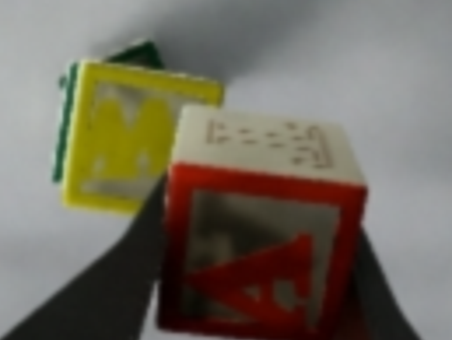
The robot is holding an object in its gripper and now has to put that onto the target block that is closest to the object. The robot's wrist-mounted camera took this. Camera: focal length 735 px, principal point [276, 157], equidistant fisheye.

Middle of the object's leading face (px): [253, 186]
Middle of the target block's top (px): [144, 144]
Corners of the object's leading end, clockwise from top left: [183, 101], [344, 121], [317, 263], [168, 247]
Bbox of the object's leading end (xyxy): [168, 101, 344, 263]
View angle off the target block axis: 9 degrees

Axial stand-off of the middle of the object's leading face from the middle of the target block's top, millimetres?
Hard to tell from nearly end-on: probably 2 to 18 mm. A look from the side would help.
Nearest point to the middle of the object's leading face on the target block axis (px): [151, 154]
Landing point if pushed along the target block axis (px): [237, 174]
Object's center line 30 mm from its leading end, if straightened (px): [302, 222]

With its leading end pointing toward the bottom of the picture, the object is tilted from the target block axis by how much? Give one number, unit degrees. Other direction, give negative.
-12

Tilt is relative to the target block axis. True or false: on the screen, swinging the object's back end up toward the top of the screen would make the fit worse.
False

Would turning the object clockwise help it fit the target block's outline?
Yes.

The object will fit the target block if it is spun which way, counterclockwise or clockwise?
clockwise

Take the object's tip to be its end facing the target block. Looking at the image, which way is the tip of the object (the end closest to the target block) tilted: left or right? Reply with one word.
right

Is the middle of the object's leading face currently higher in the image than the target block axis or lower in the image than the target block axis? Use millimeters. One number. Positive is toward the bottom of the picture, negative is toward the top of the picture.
7.0

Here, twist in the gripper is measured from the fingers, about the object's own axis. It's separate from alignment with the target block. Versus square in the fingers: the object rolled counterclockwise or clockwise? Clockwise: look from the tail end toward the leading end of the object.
Counterclockwise
